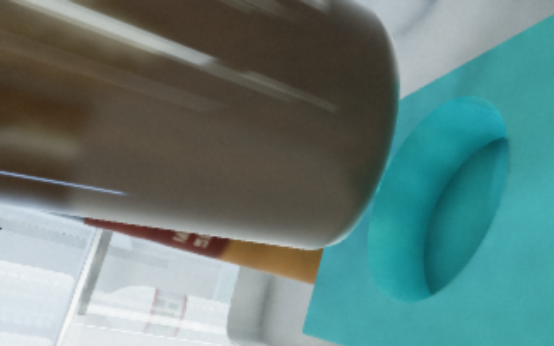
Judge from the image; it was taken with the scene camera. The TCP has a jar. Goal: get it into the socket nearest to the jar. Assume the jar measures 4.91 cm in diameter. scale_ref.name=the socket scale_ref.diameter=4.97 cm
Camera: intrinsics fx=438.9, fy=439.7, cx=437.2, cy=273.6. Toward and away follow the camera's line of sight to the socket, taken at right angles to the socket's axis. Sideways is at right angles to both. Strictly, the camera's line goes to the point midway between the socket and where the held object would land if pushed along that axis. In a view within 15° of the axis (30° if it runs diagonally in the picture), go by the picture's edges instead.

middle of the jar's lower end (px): [348, 139]
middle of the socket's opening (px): [426, 198]
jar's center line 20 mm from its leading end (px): [250, 108]
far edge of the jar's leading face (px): [315, 125]
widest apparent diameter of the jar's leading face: 226 px
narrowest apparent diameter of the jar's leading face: 86 px
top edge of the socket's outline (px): [474, 95]
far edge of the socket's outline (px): [384, 175]
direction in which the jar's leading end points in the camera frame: [0.80, 0.11, 0.59]
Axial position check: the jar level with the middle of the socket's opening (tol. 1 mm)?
no
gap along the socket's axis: 20.1 mm
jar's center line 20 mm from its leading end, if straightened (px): [254, 91]
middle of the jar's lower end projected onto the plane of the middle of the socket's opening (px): [421, 176]
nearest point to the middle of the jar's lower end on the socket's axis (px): [350, 162]
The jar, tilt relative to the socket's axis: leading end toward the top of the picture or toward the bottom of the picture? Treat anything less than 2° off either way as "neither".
up
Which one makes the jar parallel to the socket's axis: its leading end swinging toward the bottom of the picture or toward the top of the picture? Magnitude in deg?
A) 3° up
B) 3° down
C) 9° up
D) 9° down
D
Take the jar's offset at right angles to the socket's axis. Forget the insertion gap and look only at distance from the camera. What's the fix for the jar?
Move it toward the camera.
